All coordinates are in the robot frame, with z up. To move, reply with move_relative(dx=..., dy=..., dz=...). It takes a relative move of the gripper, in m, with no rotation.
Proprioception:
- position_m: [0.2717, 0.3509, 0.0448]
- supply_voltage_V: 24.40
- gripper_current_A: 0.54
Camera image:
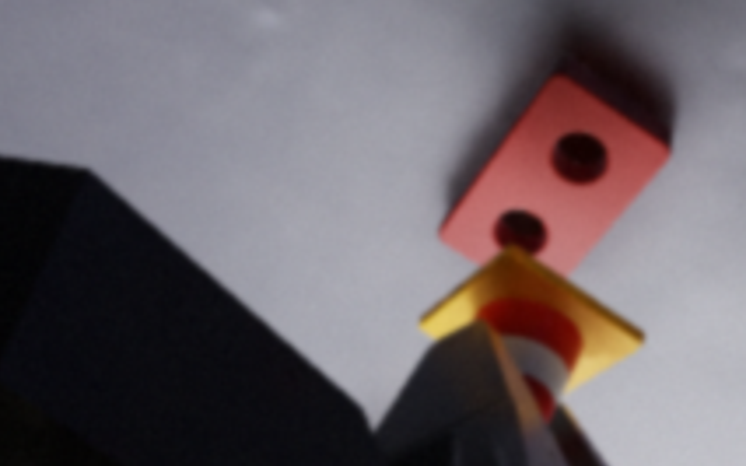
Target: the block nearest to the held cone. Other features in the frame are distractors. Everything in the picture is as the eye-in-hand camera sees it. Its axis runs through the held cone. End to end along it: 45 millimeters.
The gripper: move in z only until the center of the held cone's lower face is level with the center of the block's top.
move_relative(dx=0.0000, dy=0.0000, dz=-0.0295)
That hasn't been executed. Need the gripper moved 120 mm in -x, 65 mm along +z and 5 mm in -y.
move_relative(dx=-0.1200, dy=-0.0050, dz=0.0650)
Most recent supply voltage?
24.40 V
